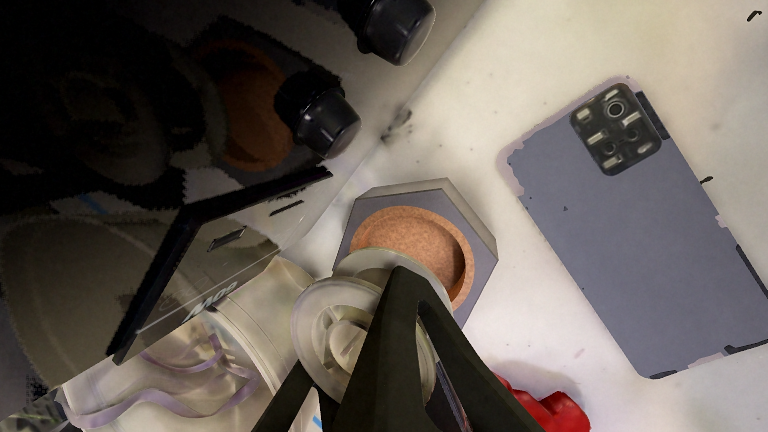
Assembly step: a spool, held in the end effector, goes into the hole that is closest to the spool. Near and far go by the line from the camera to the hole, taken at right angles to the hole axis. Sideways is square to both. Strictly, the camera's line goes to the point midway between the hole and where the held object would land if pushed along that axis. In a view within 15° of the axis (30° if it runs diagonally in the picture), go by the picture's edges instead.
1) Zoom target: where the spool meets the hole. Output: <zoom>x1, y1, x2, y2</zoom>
<zoom>270, 170, 510, 410</zoom>
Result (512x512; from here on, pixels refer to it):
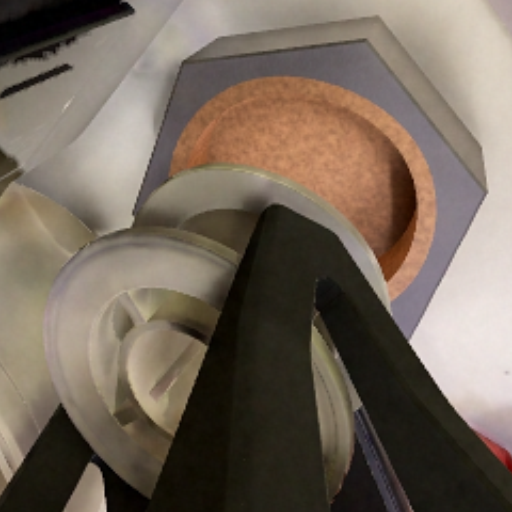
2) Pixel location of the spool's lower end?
[251, 296]
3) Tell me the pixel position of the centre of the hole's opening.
[296, 204]
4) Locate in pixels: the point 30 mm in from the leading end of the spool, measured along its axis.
[178, 382]
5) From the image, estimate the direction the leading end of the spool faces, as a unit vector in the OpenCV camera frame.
[0.42, -0.25, 0.87]
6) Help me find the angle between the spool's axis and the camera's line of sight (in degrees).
38.4°
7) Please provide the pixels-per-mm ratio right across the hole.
4.0
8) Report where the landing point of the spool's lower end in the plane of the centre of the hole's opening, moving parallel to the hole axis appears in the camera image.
[288, 216]
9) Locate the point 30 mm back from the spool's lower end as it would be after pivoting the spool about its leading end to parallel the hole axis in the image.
[206, 390]
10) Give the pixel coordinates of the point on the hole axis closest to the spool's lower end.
[260, 282]
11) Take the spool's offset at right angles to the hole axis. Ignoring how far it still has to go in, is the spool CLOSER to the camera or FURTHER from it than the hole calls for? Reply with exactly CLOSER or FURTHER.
FURTHER
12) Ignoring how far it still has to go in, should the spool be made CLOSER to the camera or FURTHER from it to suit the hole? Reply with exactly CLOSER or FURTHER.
CLOSER
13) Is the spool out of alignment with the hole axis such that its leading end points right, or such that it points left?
right
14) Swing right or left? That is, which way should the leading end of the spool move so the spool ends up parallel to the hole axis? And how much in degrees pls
left, 9.2°
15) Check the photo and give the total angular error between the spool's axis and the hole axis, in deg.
9.8°
